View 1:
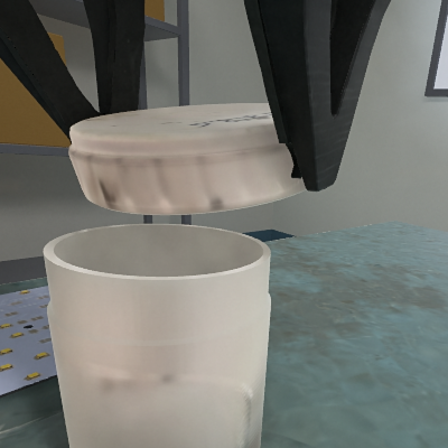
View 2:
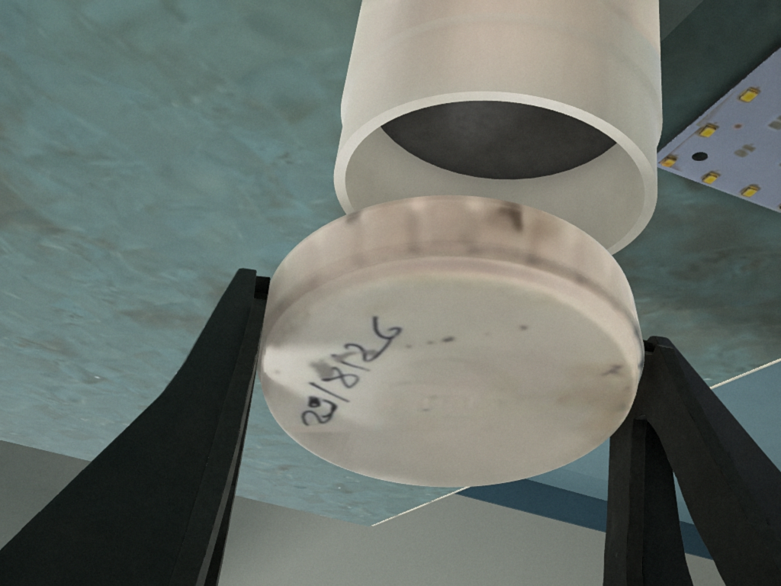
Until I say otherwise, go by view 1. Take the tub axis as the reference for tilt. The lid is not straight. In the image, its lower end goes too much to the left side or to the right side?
right

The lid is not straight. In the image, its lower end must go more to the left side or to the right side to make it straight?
left

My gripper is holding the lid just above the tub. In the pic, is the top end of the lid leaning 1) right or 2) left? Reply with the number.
2

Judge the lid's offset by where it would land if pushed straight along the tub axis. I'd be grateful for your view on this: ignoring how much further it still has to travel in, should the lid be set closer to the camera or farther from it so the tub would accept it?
closer

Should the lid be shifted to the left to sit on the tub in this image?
Yes

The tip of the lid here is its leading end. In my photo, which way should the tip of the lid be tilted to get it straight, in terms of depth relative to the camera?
Toward the camera

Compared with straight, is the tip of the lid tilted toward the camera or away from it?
The tip is tilted 8° away from the camera.

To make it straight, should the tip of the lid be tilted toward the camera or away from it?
The tip should be tilted 8° toward the camera.
